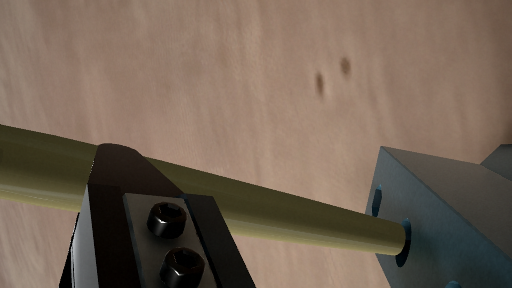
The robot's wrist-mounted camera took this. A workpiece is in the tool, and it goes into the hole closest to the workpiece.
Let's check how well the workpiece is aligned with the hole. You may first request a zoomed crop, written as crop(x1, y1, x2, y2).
crop(240, 58, 470, 288)
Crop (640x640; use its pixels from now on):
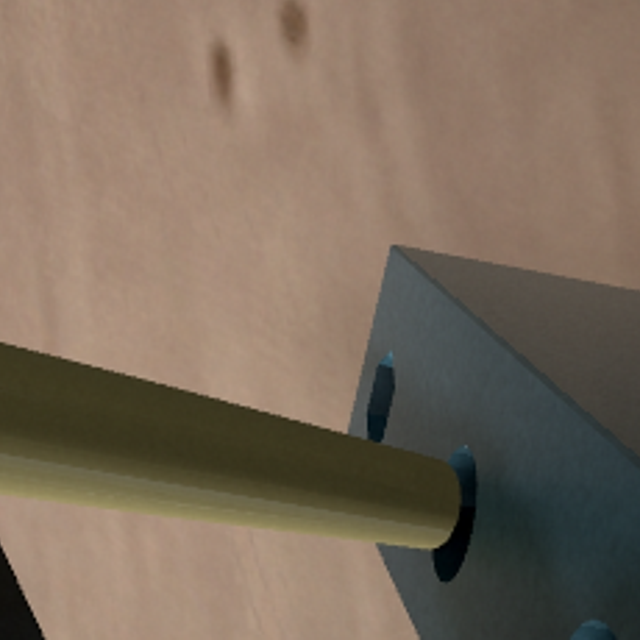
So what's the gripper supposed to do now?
Tilt the workpiece's back end 20° away from the viewer, pivoting on its leading end. Move the workpiece 0.2 cm toward the viewer. Then guide it straight in.
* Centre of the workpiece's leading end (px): (432, 503)
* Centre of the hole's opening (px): (453, 513)
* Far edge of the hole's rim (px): (434, 509)
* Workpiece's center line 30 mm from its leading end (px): (149, 448)
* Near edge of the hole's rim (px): (474, 517)
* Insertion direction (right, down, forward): [0.98, 0.19, -0.03]
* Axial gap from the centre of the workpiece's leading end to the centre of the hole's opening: 0.2 cm
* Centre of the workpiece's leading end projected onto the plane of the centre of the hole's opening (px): (448, 507)
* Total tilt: 20°
